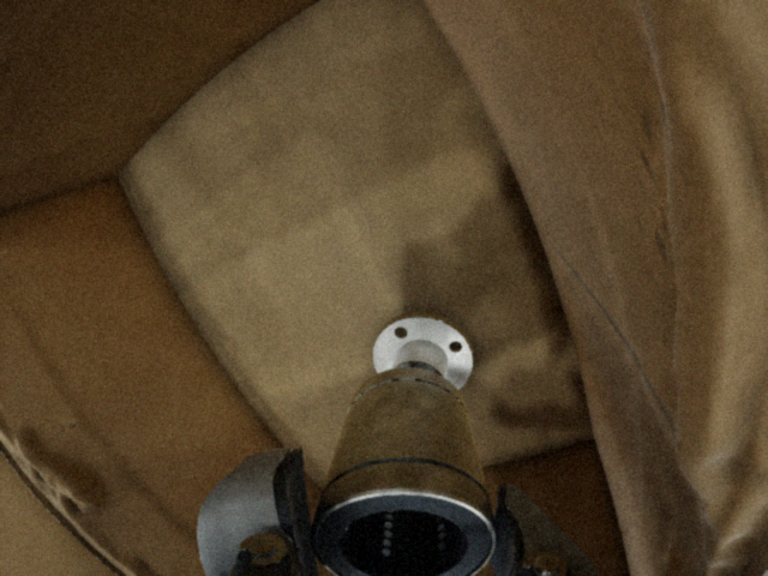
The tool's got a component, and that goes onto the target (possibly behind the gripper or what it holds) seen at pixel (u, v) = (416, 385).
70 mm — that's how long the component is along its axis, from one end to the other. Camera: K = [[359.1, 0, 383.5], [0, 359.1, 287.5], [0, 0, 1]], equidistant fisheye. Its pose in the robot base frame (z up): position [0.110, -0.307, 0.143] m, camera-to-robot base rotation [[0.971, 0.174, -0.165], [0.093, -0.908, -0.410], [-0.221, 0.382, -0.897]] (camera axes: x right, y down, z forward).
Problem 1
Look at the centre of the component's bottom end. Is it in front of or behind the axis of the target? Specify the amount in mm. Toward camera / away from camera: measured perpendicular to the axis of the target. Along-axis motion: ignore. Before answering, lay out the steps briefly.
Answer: Leading end at (407, 420), target at (416, 385)
Gap along the axis ≈ 27.1 mm
Pushed straight on, it lands at (416, 382)
Its miss has a component of 2.6 px toward the viewer
Scale that way ≈ 1.58 px/mm
Offset = 2.6 / 1.58 = 1.6 mm
Answer: in front, 1.6 mm
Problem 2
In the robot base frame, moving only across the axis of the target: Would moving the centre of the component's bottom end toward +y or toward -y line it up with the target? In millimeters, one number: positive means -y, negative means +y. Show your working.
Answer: Move to the right ≈ 0.2 mm, along [1.00, -0.04, 0.00]
Move away from the viewer ≈ 1.6 mm, along [-0.04, -1.00, 0.00]
y: 0.2 × -0.04 + 1.6 × -1.0 = -1.6 mm
Answer: 1.6
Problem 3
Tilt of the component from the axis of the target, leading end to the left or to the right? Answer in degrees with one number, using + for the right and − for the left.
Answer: -7
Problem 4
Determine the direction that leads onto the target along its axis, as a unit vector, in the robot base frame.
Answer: [0.00, 0.00, -1.00]
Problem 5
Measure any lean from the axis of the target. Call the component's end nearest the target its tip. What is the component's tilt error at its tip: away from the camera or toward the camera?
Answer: The tip is off by 12° away from the camera.
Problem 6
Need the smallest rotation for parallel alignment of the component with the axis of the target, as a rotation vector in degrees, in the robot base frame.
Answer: [12, -8, 0]
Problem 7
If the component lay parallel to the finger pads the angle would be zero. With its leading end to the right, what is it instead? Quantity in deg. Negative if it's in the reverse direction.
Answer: 0
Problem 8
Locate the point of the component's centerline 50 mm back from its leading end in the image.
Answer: (404, 503)
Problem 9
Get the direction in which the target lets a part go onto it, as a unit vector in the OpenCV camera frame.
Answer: [0.22, -0.38, 0.90]
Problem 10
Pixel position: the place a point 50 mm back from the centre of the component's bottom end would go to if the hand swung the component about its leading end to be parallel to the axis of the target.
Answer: (380, 517)
